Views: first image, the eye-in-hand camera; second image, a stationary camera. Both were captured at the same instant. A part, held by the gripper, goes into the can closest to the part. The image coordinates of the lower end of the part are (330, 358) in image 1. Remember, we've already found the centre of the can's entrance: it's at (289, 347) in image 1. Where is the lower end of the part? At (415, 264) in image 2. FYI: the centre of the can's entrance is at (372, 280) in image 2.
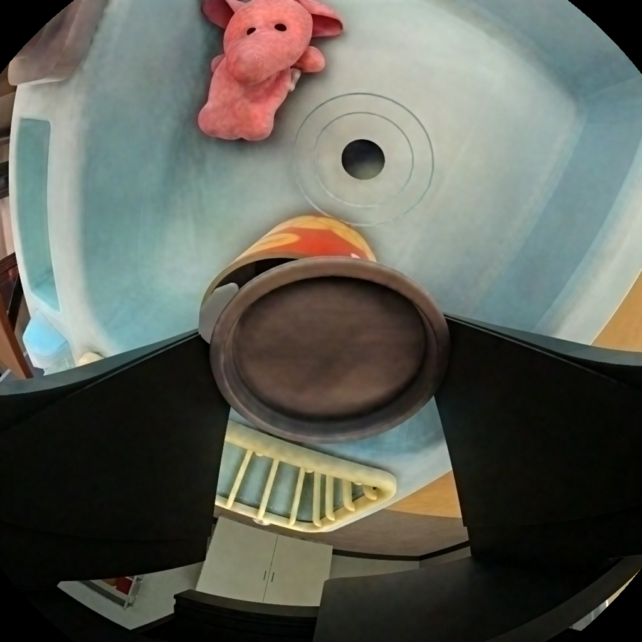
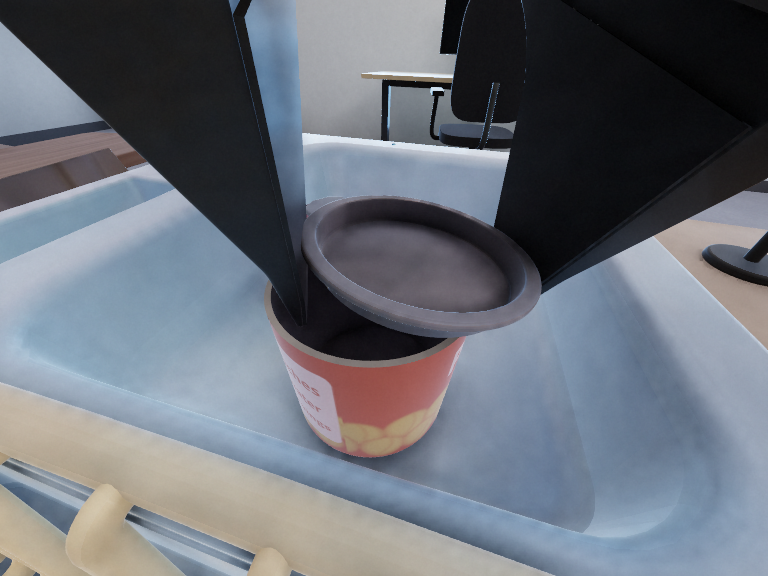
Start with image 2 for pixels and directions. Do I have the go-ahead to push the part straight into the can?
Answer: Not yet. Tilt the part's tail end 8° left and 2° closer to the camera, pivoting on its leading end. Move the part 12.7 mm left and 3.5 mm closer to the camera. Then slide it straight in.
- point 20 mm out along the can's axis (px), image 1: (273, 395)
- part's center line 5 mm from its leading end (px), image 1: (331, 369)
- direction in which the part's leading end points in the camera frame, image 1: [-0.02, -0.54, 0.84]
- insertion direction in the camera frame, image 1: [0.13, -0.54, 0.83]
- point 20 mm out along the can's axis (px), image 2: (372, 220)
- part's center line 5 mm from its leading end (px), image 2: (419, 250)
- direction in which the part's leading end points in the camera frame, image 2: [-0.17, 0.77, 0.61]
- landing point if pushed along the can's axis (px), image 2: (413, 276)
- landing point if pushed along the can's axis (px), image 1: (331, 348)
